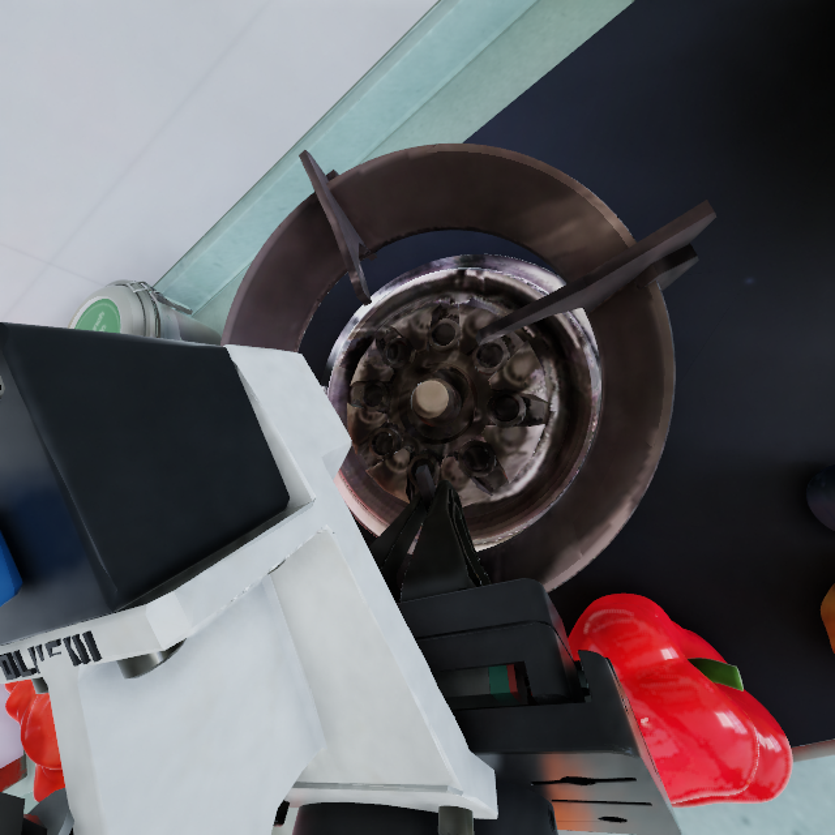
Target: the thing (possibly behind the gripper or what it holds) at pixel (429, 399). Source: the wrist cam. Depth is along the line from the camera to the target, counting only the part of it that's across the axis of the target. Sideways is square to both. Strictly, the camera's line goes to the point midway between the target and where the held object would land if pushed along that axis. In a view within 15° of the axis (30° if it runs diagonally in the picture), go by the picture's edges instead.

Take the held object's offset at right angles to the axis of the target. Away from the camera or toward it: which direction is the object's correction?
Toward the camera.
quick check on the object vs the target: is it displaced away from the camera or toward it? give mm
away from the camera, 4 mm
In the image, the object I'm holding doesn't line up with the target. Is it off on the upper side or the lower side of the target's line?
upper
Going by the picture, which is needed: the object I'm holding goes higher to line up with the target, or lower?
lower
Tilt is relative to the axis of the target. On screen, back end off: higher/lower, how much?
Lower, 4°
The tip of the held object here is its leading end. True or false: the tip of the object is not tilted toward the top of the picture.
False
